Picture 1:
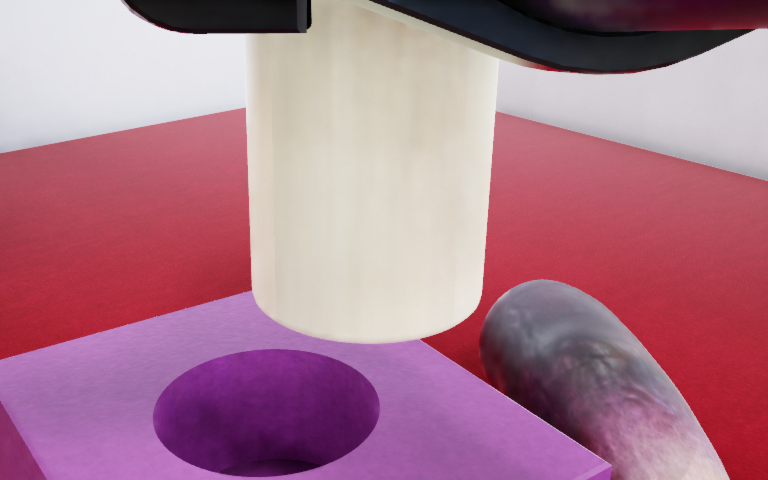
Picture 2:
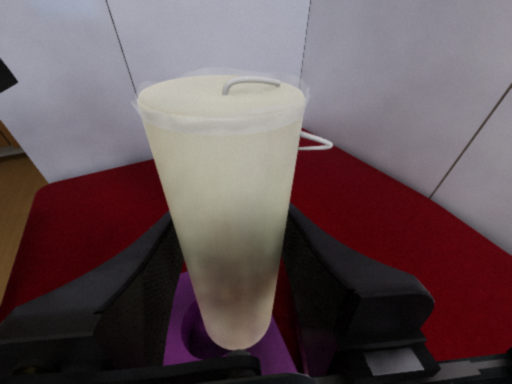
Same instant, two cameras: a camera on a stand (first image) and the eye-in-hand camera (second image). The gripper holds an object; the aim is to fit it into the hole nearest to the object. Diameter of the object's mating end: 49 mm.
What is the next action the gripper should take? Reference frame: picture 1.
Shift the object 22 mm to the left and 1 mm nearer to the camera. Then push it straight in.
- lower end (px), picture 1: [367, 293]
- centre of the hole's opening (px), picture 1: [268, 405]
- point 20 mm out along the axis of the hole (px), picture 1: [265, 326]
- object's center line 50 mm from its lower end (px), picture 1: [372, 60]
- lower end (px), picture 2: [237, 311]
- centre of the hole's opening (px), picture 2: [212, 322]
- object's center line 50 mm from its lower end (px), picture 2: [235, 273]
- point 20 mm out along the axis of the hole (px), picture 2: [209, 312]
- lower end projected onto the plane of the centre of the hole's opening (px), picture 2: [238, 325]
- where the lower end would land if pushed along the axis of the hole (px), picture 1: [364, 400]
